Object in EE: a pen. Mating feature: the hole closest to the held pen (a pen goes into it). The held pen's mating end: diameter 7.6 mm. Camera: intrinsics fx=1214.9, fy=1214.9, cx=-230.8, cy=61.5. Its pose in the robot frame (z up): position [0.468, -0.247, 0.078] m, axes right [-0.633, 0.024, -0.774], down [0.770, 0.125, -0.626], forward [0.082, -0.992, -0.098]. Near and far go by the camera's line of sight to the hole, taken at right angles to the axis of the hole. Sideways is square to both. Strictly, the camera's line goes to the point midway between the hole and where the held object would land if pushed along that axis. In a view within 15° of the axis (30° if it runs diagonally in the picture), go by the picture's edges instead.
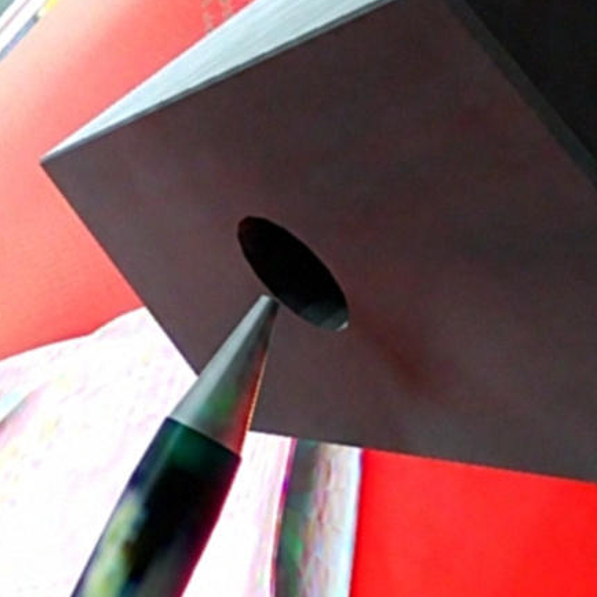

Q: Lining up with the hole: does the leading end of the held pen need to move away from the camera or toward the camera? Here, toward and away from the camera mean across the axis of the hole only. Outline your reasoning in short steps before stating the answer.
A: Leading end at (271, 299), hole at (291, 273)
Gap along the axis ≈ 4.1 mm
Pushed straight in, it lands at (303, 274)
Its miss has a component of 8.2 px toward the camera
Scale that way ≈ 4.56 px/mm
Offset = 8.2 / 4.56 = 1.8 mm
Answer: Away
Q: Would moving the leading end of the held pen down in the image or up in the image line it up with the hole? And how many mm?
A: Up, 0.7 mm
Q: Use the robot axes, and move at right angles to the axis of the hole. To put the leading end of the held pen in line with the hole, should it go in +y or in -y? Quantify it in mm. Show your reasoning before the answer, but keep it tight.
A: Move down in the image ≈ -0.7 mm, along [0.15, 0.48, -0.86]
Move away from the camera ≈ 1.8 mm, along [0.36, -0.84, -0.40]
y: -0.7 × 0.48 + 1.8 × -0.84 = -1.8 mm
Answer: -y, 1.8 mm
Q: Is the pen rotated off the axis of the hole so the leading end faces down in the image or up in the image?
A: Up
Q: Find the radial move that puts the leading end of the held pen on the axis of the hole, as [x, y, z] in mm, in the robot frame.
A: [0.5, -1.9, -0.1]
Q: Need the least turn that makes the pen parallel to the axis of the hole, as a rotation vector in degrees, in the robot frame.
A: [6, -25, 1]
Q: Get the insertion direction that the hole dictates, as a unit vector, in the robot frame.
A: [-0.92, -0.25, -0.30]
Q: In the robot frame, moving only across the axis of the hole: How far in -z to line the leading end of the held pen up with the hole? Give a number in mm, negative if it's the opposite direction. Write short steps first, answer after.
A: Move down in the image ≈ -0.7 mm, along [0.15, 0.48, -0.86]
Move away from the camera ≈ 1.8 mm, along [0.36, -0.84, -0.40]
z: -0.7 × -0.86 + 1.8 × -0.4 = -0.1 mm
Answer: 0.1
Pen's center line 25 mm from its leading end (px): (148, 549)
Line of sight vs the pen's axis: 80 deg
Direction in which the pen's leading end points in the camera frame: [0.50, -0.85, 0.16]
